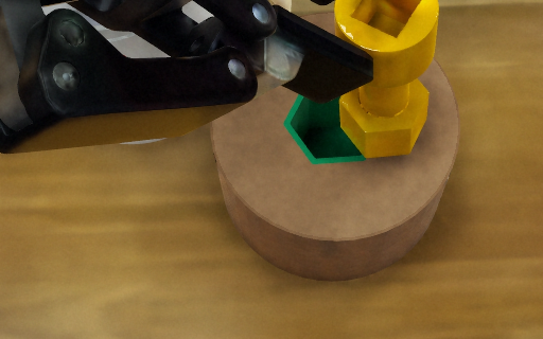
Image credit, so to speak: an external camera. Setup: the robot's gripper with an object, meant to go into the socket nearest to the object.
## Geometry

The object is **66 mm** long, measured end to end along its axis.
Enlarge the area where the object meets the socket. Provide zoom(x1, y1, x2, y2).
zoom(250, 0, 530, 280)
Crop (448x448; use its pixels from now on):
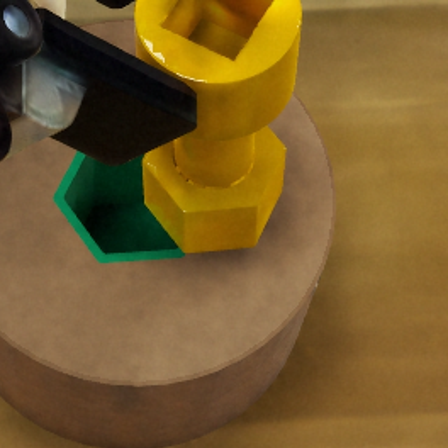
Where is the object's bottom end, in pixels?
[212, 197]
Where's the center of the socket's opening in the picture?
[135, 193]
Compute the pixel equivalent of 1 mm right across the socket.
4.8
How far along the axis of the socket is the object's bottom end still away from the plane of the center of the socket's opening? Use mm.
2 mm
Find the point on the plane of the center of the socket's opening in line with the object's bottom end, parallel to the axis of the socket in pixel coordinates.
[212, 201]
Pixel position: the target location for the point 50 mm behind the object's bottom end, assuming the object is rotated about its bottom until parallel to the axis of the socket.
[233, 86]
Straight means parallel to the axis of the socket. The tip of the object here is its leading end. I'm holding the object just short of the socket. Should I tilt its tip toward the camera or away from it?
Away from the camera.
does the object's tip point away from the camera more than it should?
no
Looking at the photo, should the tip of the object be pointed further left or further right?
It should be pointed further left.
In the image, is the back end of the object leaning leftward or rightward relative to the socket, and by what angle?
Leftward, 4°
